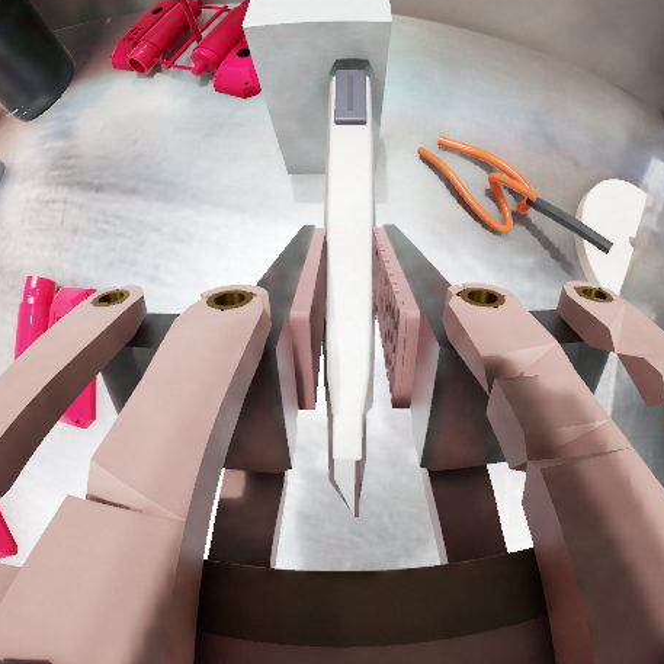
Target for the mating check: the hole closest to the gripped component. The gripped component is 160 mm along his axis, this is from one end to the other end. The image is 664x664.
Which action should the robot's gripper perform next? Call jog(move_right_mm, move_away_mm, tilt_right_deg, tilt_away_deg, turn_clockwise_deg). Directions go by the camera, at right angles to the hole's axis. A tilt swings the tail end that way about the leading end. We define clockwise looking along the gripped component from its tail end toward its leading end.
jog(0.6, -0.3, 0, 1, 0)
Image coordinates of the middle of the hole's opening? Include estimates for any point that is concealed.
[351, 68]
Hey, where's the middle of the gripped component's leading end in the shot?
[350, 76]
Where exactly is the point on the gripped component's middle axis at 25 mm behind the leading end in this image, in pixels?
[349, 121]
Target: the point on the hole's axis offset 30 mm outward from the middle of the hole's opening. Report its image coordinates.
[351, 122]
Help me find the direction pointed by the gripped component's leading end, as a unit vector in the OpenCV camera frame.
[0.01, -0.97, 0.25]
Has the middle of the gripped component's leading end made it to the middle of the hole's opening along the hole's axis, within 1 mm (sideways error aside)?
No
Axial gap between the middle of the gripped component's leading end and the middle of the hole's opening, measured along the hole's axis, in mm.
4.8 mm
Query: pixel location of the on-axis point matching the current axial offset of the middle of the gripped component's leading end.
[351, 76]
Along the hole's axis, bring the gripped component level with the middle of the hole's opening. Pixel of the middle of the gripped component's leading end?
[350, 68]
